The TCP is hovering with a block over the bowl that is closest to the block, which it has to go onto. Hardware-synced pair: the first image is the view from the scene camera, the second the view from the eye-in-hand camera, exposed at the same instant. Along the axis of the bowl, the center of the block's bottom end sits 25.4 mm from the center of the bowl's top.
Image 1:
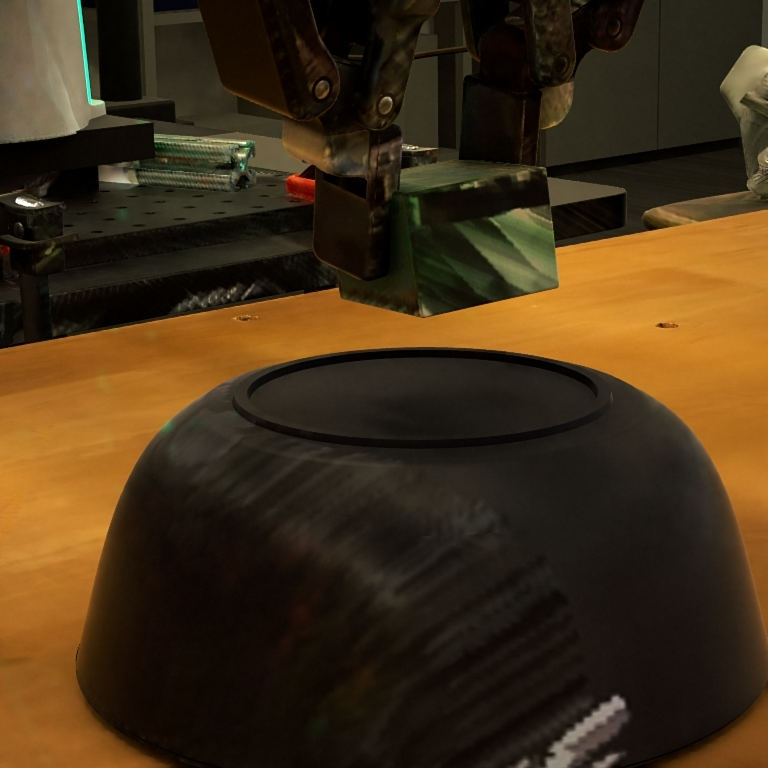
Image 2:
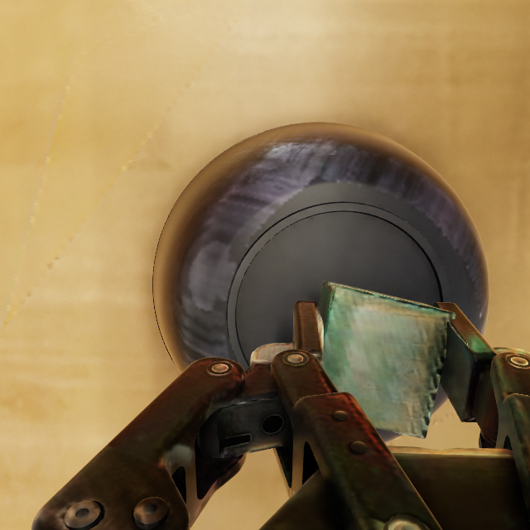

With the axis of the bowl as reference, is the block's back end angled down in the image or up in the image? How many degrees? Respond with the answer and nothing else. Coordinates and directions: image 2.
Up, 5.2°

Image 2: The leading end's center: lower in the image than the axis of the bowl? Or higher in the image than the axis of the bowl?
Lower

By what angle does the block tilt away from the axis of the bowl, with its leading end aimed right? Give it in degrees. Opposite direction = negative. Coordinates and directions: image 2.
3.4

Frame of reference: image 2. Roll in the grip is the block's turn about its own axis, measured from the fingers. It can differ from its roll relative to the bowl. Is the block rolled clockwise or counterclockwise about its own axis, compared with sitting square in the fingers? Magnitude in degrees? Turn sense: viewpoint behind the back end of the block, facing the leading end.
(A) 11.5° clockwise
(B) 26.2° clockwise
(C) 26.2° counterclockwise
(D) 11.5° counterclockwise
A
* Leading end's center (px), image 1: (448, 294)
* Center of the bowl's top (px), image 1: (419, 397)
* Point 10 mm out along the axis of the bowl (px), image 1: (419, 357)
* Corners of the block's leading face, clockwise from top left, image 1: (339, 300), (473, 271), (561, 288), (420, 319)
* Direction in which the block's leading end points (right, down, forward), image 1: [0.12, 0.97, 0.22]
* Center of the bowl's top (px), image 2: (336, 315)
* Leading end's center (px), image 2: (362, 345)
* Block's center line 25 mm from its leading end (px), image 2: (376, 363)
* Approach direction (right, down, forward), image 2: [-0.04, -0.14, 0.99]
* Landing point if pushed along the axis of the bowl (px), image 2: (348, 327)
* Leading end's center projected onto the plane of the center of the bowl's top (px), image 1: (448, 398)

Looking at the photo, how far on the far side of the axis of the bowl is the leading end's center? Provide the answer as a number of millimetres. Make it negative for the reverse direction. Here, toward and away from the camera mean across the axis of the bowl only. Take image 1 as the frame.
-0.4

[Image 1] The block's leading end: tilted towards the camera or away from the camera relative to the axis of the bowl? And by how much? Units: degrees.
Towards, 1.6°

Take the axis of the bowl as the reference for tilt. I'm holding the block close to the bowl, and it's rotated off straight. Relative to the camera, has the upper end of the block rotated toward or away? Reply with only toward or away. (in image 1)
away

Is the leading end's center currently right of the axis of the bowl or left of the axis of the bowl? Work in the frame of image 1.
Right

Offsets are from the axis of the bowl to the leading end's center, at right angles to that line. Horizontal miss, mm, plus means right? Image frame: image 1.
7.0 mm
